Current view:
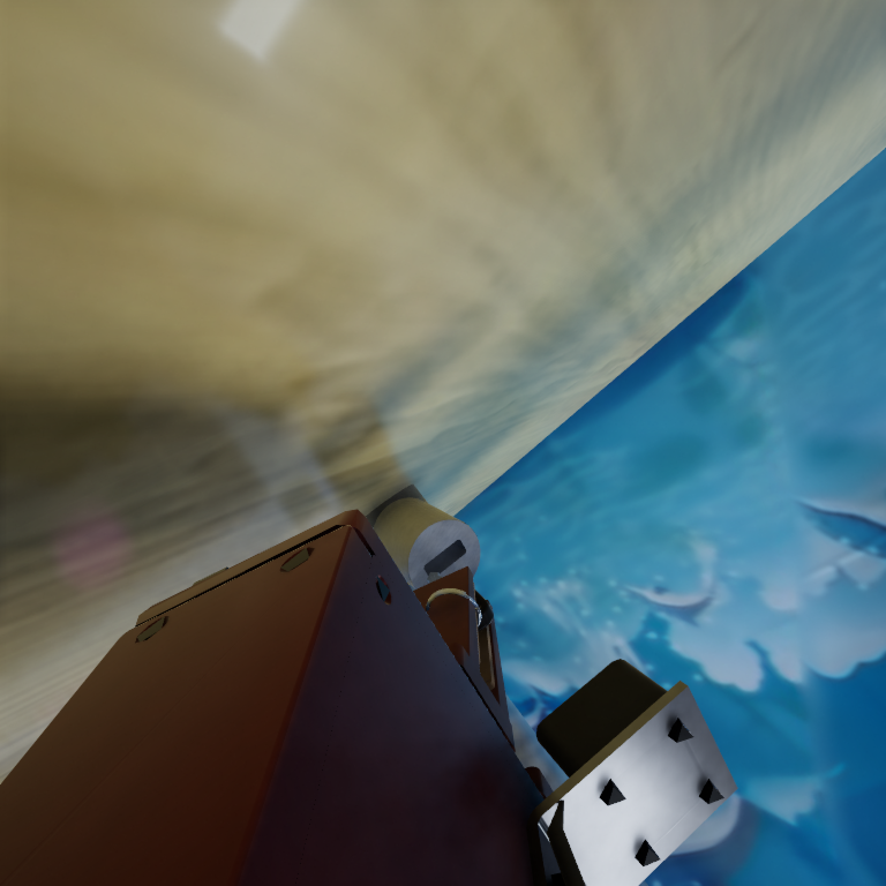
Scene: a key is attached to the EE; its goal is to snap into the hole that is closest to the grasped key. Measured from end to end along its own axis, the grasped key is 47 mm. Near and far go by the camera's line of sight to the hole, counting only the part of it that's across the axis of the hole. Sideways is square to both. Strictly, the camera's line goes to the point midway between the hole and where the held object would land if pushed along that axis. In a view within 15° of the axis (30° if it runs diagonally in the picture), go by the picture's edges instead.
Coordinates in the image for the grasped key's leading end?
[431, 573]
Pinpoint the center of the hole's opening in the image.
[445, 559]
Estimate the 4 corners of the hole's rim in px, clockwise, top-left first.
[422, 566], [459, 538], [467, 552], [431, 580]
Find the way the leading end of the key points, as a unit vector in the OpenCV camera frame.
[-0.25, -0.19, 0.95]
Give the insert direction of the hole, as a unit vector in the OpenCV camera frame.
[-0.45, -0.13, 0.88]
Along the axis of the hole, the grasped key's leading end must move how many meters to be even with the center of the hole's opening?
0.0026 m
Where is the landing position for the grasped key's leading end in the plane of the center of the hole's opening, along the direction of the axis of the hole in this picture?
[428, 571]
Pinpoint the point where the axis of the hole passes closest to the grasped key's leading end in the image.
[448, 561]
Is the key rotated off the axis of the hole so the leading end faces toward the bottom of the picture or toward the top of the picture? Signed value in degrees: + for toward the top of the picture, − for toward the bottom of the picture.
10
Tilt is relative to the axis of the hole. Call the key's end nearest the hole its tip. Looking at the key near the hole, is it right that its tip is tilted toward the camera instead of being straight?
No
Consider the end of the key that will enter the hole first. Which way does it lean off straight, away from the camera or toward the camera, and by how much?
Away from the camera, 8°
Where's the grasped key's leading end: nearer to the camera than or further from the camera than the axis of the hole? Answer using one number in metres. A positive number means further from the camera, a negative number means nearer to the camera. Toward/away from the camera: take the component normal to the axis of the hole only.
-0.0031
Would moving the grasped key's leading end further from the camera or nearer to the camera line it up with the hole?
Further
